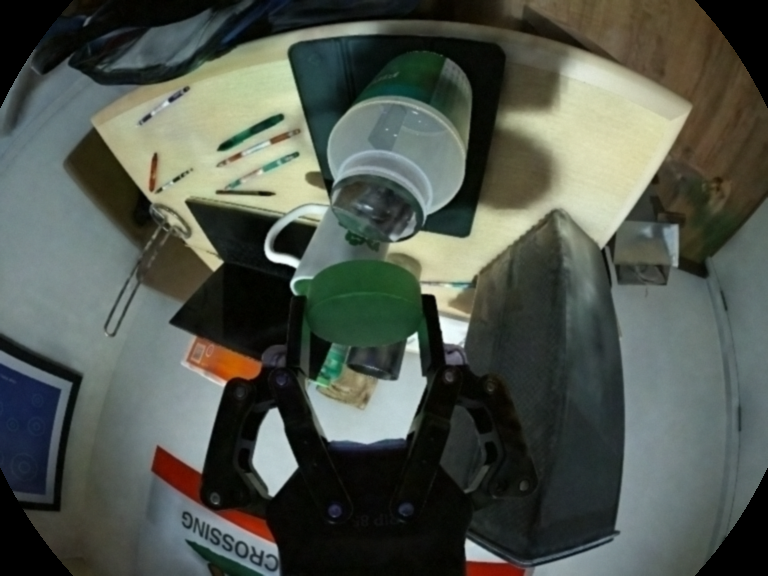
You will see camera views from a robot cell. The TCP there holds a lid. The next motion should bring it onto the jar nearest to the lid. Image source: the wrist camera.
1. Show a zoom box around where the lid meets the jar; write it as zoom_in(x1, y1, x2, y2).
zoom_in(270, 90, 520, 340)
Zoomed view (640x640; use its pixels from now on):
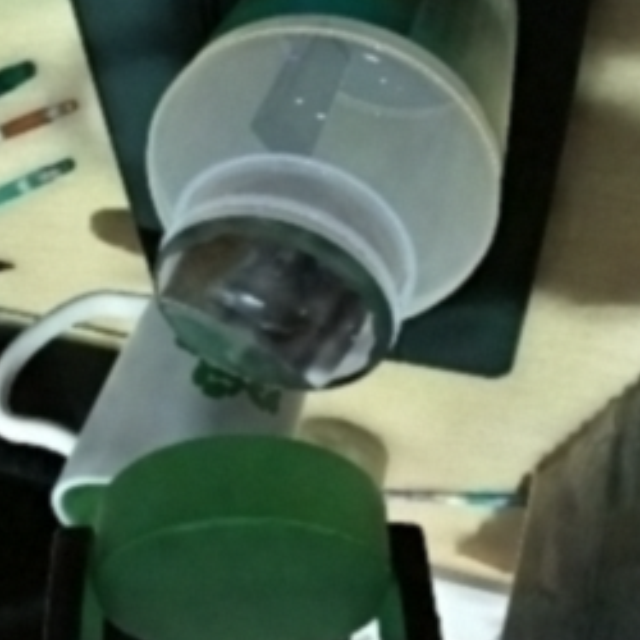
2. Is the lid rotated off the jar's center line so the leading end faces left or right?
Left
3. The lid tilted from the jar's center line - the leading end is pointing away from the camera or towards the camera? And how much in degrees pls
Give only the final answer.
Away, 10°
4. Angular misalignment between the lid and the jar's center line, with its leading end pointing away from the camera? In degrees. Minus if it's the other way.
10
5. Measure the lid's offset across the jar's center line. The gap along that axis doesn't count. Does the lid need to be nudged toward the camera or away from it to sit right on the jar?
Toward it
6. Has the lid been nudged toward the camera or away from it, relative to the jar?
Away from it
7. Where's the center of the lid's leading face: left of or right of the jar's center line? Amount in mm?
Right, 8.9 mm
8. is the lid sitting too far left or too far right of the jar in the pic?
too far right
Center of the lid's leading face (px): [242, 524]
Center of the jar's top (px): [267, 315]
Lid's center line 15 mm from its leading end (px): [243, 588]
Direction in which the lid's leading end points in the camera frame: [-0.04, -0.83, 0.55]
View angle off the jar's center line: 50°
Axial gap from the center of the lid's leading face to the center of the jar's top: 29.7 mm
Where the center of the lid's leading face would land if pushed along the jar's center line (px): [279, 411]
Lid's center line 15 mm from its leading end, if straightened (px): [221, 589]
